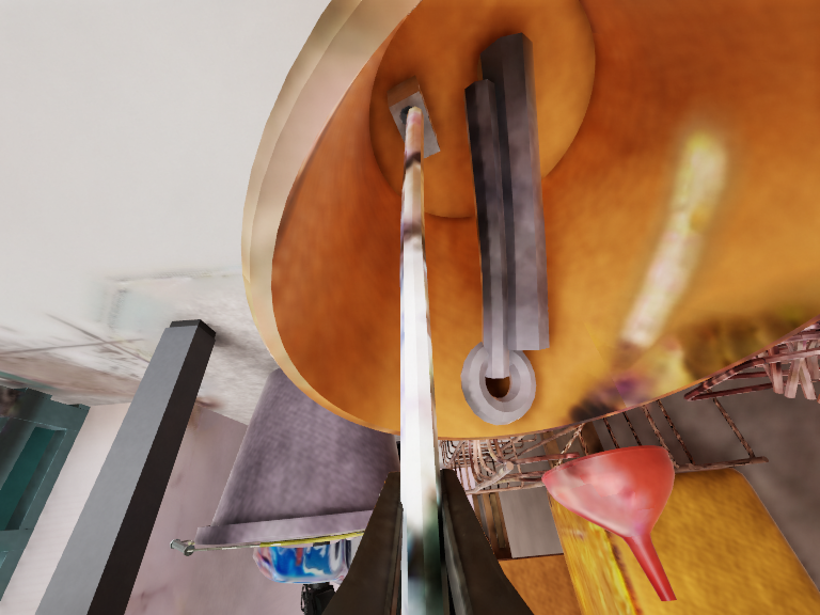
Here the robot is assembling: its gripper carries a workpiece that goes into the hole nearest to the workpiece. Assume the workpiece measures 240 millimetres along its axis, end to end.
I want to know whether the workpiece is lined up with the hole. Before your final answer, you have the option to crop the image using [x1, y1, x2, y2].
[370, 70, 480, 180]
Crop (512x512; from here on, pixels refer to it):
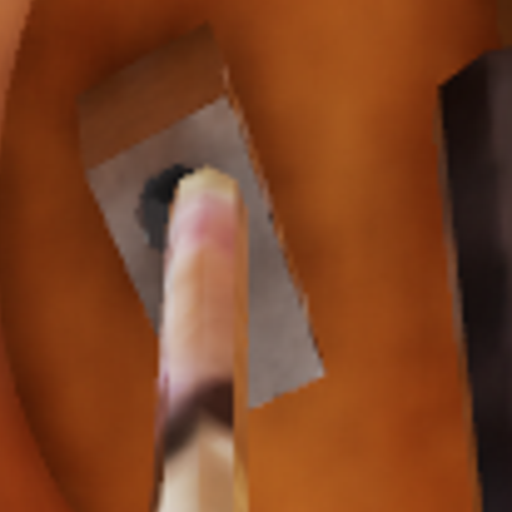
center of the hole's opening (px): (178, 212)
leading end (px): (208, 210)
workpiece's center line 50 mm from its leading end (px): (213, 426)
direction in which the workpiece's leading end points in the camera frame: [0.00, -0.85, 0.53]
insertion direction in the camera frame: [-0.08, -0.82, 0.56]
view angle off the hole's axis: 22 deg
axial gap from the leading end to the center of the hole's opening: 1 mm
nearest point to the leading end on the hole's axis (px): (179, 216)
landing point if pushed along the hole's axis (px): (207, 205)

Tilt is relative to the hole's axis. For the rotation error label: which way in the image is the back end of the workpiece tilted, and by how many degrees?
Left, 5°
